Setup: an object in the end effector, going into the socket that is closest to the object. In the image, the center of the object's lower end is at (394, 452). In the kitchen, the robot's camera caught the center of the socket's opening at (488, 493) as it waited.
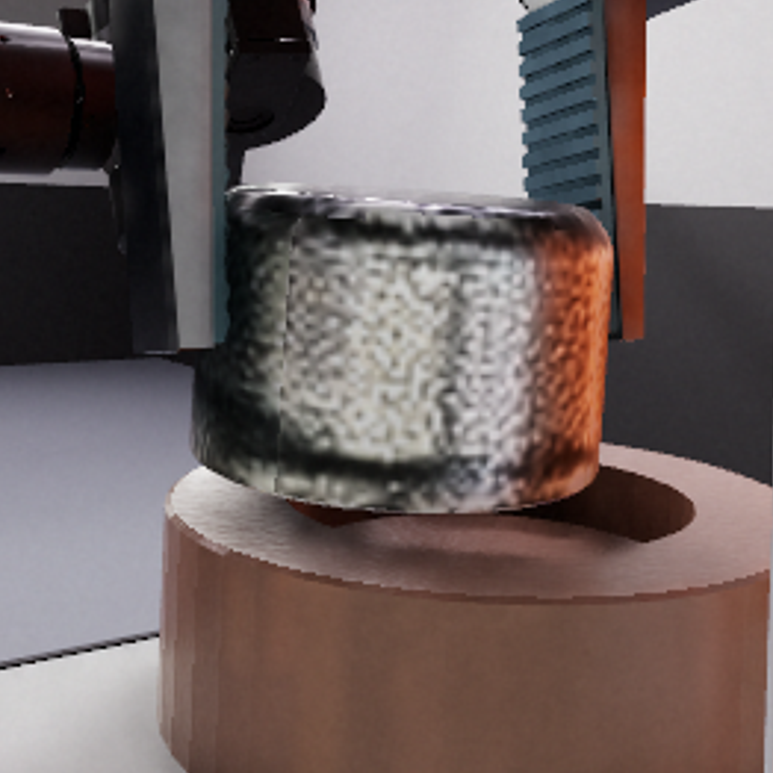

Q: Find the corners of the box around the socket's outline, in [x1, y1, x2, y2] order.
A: [284, 449, 694, 554]
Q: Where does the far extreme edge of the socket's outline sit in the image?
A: (483, 450)
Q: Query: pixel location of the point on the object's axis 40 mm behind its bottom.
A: (411, 200)
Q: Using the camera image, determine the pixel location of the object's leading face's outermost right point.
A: (596, 467)
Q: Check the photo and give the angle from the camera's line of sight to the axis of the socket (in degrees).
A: 76°
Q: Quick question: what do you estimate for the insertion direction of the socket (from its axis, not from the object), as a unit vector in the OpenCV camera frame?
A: [-0.04, 1.00, -0.01]
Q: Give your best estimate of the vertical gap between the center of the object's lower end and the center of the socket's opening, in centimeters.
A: 0.62 cm
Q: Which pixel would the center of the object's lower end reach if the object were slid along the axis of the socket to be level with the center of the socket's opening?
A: (393, 491)
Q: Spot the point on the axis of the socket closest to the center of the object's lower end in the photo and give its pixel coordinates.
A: (489, 454)
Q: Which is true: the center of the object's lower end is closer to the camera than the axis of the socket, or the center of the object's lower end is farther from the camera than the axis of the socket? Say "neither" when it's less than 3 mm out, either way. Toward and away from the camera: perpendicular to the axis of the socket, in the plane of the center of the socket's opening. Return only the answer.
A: neither
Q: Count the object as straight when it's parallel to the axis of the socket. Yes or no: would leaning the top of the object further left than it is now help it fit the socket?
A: yes
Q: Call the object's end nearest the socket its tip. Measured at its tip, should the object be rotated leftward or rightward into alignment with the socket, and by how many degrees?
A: Rightward, 2°
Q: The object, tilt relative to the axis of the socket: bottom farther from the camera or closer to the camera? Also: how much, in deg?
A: Farther, 2°
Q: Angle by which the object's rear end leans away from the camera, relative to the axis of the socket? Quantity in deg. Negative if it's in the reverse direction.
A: -2
